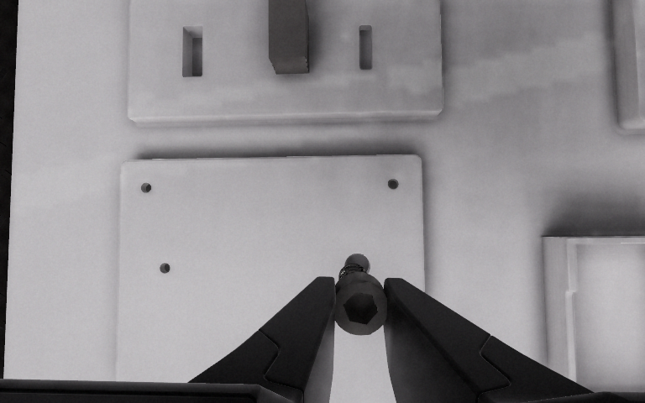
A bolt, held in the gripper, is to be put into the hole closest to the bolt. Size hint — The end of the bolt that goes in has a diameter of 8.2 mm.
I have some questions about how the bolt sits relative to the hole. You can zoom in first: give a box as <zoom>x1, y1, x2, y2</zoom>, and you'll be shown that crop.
<zoom>300, 220, 400, 320</zoom>
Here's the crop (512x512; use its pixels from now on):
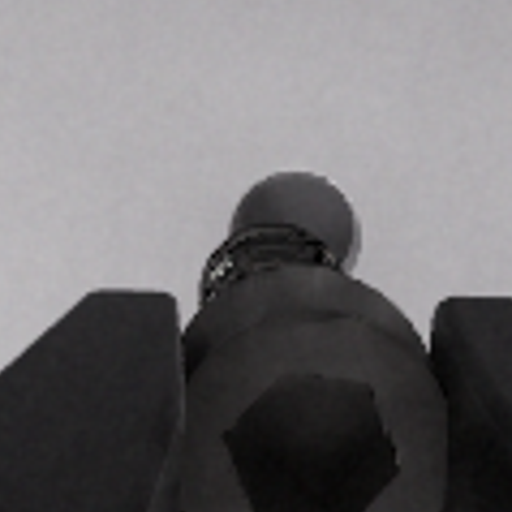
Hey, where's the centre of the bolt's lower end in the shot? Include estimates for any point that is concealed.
[271, 292]
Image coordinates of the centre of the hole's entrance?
[295, 236]
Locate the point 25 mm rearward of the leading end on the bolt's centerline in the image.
[306, 430]
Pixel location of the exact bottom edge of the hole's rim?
[295, 301]
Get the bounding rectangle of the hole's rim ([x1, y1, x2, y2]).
[231, 171, 360, 300]
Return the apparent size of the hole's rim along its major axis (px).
131 px
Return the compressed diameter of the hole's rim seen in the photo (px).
128 px
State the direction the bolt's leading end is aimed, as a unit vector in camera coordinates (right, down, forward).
[0.00, -0.08, 1.00]
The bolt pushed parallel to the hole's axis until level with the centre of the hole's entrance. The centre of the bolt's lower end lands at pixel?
[266, 248]
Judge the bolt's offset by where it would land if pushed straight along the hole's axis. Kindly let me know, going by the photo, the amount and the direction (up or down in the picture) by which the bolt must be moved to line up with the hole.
Up, 0.9 mm
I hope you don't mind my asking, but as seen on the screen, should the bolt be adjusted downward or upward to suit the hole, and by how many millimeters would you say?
Upward, 0.9 mm
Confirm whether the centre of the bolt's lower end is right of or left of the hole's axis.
Left
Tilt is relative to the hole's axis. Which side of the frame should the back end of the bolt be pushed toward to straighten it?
Left
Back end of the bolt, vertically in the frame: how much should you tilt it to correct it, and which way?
8°, up
